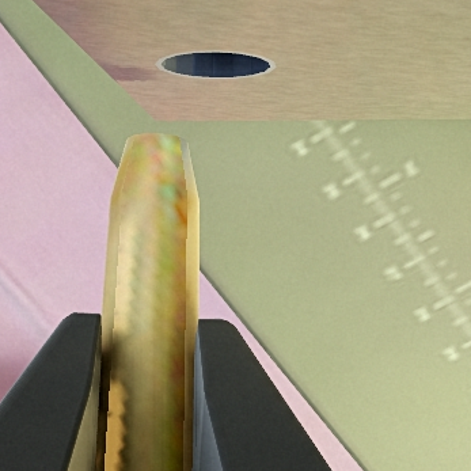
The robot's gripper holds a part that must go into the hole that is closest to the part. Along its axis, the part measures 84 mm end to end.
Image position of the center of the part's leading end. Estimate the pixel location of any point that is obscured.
[157, 133]
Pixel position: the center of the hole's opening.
[215, 65]
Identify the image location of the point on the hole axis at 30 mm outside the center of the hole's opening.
[210, 391]
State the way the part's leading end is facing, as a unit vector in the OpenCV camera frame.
[0.04, -0.95, 0.32]
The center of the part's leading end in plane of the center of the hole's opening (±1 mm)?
No
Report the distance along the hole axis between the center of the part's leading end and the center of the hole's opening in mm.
5.9 mm
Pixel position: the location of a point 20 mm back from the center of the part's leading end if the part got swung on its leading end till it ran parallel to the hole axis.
[151, 343]
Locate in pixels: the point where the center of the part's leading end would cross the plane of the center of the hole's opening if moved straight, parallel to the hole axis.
[158, 74]
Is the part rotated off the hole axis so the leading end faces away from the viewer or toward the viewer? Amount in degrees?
6 deg away
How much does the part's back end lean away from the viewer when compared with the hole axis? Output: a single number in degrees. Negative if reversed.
-6
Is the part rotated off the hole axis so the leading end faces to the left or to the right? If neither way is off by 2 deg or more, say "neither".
neither
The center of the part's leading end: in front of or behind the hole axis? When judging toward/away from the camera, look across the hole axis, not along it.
Behind
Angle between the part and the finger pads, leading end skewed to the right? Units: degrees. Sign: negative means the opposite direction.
0
